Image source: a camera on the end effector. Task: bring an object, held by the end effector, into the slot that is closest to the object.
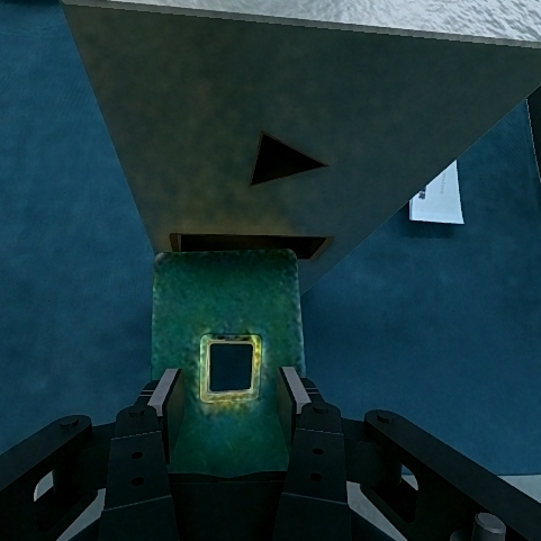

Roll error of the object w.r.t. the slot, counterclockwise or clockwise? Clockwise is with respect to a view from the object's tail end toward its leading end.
Counterclockwise
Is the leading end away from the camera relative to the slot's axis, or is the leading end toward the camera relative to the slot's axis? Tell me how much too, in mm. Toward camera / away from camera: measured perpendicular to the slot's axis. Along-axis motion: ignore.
1.4 mm away
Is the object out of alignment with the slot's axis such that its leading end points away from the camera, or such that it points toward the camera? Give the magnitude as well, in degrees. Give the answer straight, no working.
3° toward
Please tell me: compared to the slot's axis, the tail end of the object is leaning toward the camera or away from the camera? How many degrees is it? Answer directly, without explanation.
3° away
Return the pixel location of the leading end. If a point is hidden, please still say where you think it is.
(226, 257)
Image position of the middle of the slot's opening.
(250, 248)
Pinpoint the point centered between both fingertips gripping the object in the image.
(230, 393)
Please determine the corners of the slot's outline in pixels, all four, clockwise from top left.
(176, 234), (327, 237), (309, 259), (180, 257)
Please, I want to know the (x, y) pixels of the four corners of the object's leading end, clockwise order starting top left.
(156, 250), (294, 247), (285, 263), (167, 266)
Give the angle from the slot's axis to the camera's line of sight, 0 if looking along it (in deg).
68
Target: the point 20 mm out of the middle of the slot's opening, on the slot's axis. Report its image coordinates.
(251, 285)
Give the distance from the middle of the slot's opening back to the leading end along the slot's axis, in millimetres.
4.2
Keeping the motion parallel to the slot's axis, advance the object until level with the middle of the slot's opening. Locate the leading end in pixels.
(226, 249)
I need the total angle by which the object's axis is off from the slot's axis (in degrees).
3
